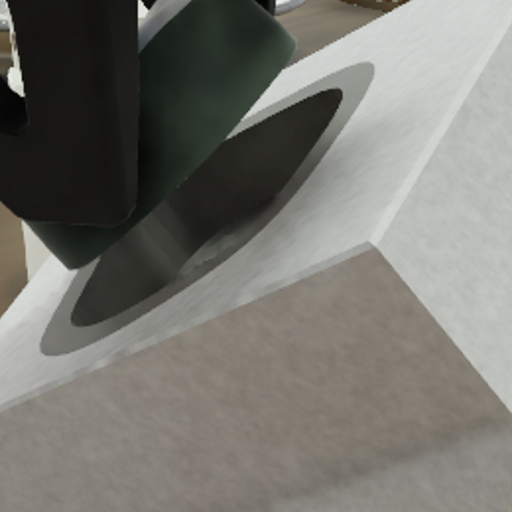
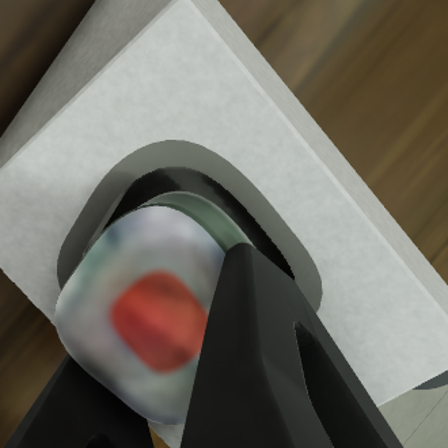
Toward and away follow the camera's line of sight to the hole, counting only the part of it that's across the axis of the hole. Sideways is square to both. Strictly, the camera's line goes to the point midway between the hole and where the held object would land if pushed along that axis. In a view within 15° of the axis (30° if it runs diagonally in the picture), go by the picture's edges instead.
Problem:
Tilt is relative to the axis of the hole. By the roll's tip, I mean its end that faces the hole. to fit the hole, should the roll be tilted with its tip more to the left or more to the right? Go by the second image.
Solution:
left
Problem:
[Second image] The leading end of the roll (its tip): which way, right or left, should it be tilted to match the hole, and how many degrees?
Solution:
Left, 7°
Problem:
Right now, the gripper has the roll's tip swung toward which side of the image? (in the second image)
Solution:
Right
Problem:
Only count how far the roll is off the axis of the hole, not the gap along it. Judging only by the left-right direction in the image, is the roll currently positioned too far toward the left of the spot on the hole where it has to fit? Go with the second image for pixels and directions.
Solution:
No
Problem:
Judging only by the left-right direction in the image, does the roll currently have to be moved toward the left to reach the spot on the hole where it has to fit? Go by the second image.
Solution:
Yes
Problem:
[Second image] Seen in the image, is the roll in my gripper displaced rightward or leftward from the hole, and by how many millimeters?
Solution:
Rightward, 2.0 mm
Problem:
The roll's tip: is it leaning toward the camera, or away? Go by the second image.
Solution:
away
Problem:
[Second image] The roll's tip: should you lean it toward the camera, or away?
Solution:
toward
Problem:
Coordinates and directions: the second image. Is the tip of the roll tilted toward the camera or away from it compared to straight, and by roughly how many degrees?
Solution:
Away from the camera, 5°
